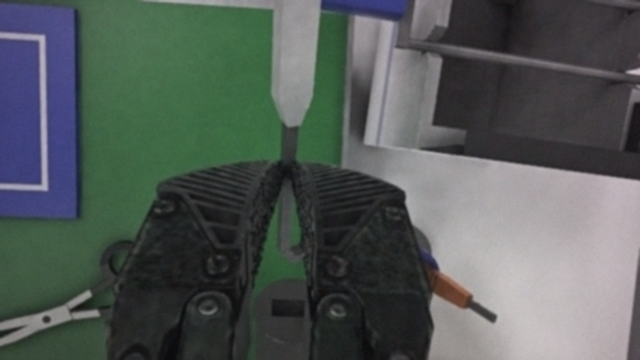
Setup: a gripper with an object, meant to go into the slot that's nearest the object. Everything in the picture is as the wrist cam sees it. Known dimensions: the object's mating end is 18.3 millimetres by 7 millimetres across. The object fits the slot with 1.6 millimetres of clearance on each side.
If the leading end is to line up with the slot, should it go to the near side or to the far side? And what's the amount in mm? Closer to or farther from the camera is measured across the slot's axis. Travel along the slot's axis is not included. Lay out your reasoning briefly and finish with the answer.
Leading end at (296, 256), slot at (292, 308)
Gap along the axis ≈ 32.2 mm
Pushed straight in, it lands at (292, 302)
Its miss has a component of 6.1 px to the far side
Scale that way ≈ 1.7 px/mm
Offset = 6.1 / 1.7 = 3.6 mm
Final answer: near side, 3.6 mm
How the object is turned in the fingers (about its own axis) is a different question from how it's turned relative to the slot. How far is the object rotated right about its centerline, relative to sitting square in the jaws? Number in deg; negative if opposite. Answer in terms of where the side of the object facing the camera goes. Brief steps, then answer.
Across its leading end, its midline runs from (286, 259) to (307, 253)
Square in the fingers, that would run from (285, 255) to (308, 257)
So it's rolled about 26° right
Final answer: 26
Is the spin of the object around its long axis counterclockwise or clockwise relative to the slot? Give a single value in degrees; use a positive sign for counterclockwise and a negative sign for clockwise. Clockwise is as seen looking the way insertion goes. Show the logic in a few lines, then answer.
Across its leading end, its midline runs from (286, 259) to (307, 253)
Matched to the slot, that would run from (285, 255) to (308, 257)
So it's rolled about 26° counterclockwise
Final answer: 26
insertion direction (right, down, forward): [-0.10, 0.80, 0.59]
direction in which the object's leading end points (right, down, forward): [-0.09, 0.80, 0.59]
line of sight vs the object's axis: 44 deg
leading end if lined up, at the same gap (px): (297, 262)
